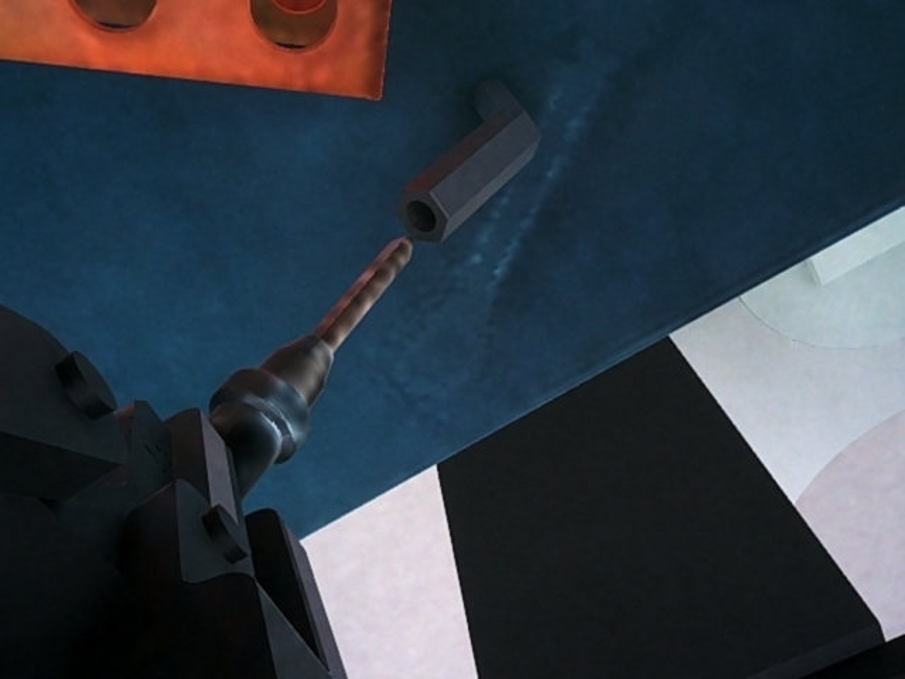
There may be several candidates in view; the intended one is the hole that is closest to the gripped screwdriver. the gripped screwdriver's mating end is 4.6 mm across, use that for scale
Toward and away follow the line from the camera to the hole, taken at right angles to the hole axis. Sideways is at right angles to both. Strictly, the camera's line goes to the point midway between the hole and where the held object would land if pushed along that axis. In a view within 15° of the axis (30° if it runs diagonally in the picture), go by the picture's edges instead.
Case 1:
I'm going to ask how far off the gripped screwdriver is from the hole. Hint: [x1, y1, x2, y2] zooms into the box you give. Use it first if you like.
[210, 120, 480, 390]
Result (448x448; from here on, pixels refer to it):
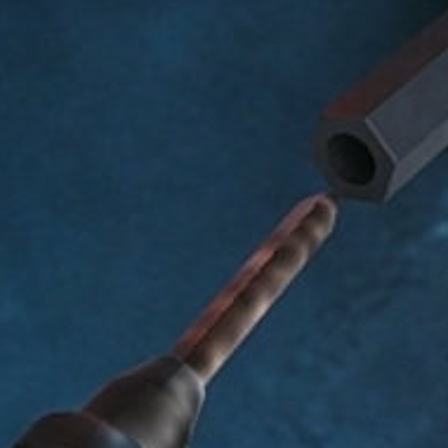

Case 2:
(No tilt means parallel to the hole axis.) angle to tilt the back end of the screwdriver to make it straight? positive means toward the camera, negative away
-7°

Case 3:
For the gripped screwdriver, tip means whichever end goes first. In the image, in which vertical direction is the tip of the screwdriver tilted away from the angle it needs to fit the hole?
Up

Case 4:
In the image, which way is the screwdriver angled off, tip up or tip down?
Tip up
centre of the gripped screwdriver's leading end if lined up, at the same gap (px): (297, 205)
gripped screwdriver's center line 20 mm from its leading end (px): (244, 300)

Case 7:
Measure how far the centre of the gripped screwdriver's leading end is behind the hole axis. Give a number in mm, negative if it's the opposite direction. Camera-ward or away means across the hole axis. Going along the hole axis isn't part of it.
-4.4

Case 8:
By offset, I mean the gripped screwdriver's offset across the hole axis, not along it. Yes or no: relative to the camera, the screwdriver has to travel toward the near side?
No
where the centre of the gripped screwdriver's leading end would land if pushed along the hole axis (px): (381, 153)
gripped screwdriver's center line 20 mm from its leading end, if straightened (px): (219, 296)
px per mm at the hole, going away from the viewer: 6.2
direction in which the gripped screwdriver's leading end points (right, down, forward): [0.39, -0.57, 0.73]
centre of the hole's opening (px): (350, 159)
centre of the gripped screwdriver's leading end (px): (329, 199)
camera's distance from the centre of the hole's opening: 19.0 cm
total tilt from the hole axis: 8°
